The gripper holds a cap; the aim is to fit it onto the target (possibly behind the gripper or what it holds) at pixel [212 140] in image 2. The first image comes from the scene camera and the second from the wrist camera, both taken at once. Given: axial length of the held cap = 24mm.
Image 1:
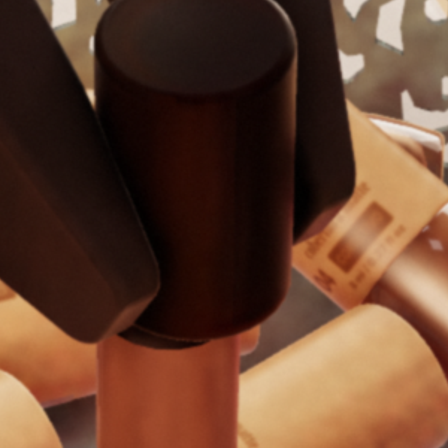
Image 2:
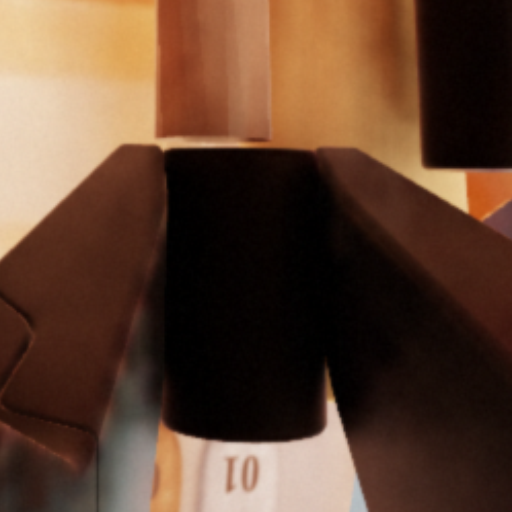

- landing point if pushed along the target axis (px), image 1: [193, 286]
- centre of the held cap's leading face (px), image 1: [194, 277]
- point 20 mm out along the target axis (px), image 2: [215, 369]
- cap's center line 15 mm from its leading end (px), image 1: [198, 128]
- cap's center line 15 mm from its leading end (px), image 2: [242, 320]
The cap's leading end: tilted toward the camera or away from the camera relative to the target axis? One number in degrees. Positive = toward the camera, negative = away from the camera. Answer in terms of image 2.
0.7
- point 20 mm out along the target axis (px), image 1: [171, 97]
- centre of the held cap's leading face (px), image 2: [239, 149]
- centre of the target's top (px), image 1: [168, 299]
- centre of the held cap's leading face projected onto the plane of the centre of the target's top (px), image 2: [238, 140]
